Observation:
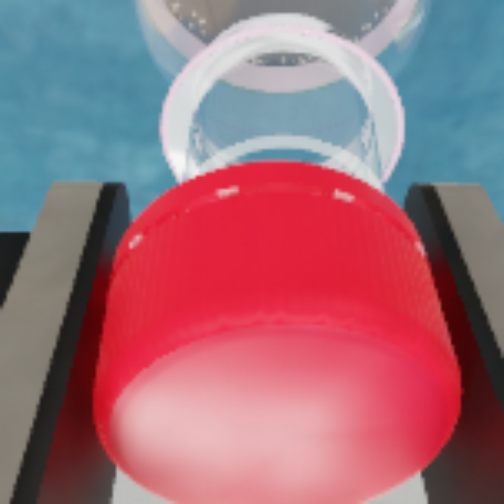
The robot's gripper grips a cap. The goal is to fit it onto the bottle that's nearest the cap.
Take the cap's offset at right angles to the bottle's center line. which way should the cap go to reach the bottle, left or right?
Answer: right
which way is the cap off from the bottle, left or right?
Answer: left
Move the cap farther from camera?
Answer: Yes
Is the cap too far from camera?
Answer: No
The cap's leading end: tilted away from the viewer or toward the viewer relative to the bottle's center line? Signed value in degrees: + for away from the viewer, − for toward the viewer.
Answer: 3
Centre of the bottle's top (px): (283, 222)
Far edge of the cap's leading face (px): (270, 384)
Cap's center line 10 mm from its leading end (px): (275, 369)
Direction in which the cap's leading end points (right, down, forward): [-0.05, -0.65, 0.76]
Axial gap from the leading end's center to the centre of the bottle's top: 1.45 cm
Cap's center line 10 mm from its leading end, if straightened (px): (268, 373)
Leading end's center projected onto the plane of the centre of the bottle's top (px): (271, 195)
